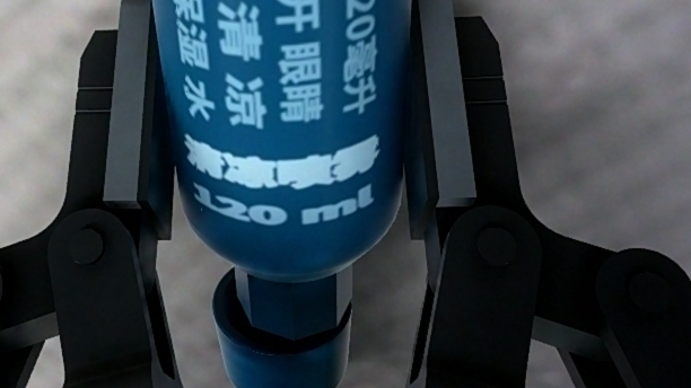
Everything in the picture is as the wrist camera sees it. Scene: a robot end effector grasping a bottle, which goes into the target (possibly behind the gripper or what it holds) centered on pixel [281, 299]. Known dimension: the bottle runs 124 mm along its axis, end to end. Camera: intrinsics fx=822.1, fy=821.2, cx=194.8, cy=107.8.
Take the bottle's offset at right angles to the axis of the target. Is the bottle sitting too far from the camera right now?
No

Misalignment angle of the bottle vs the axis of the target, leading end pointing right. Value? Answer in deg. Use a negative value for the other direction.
0

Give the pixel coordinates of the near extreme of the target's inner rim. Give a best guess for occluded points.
(283, 346)

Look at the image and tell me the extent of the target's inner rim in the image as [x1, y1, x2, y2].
[223, 257, 340, 345]

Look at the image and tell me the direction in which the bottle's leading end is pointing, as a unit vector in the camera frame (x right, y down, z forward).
[0.10, 0.83, 0.54]

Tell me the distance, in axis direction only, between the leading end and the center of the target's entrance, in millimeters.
3.0 mm

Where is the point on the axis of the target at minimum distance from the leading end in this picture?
(280, 288)

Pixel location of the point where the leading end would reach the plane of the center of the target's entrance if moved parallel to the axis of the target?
(294, 307)
